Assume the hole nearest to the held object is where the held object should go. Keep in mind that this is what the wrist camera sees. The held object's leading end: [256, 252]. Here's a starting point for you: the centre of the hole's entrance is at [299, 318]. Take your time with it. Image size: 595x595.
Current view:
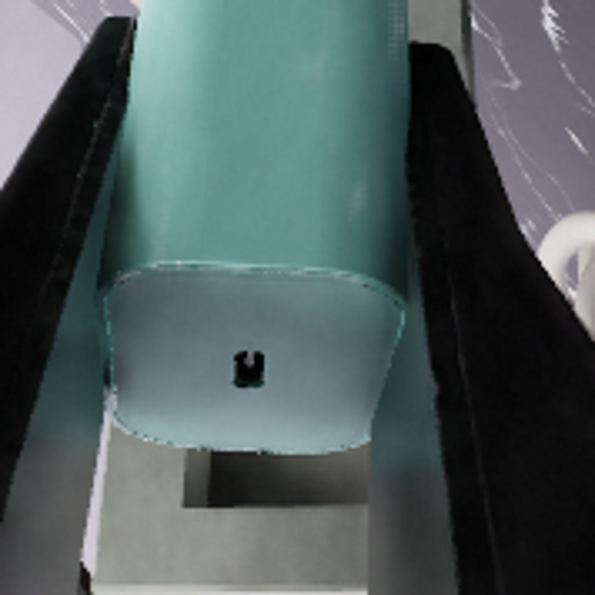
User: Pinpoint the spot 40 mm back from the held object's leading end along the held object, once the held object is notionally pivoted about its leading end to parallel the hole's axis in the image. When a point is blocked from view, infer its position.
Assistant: [170, 121]
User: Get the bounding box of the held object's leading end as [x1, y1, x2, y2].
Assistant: [147, 84, 344, 457]
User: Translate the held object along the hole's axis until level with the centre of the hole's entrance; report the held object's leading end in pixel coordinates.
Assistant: [299, 318]
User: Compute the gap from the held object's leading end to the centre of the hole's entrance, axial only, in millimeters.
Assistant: 28.9 mm
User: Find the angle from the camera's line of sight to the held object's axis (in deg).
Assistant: 25 degrees
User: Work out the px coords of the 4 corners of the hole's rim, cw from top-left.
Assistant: [205, 162], [402, 153], [411, 505], [181, 508]
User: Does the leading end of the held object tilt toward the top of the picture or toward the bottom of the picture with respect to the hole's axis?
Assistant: down
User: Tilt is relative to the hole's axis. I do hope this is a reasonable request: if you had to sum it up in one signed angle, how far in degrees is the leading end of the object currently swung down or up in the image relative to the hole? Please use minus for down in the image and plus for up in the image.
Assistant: -8°
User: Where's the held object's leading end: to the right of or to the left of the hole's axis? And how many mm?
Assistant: 0.0 mm
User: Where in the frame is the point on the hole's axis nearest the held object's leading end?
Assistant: [255, 252]
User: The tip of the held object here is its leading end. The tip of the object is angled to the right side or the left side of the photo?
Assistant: It is angled to the left side.
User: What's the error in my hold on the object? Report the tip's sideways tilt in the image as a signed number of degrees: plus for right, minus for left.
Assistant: -13°
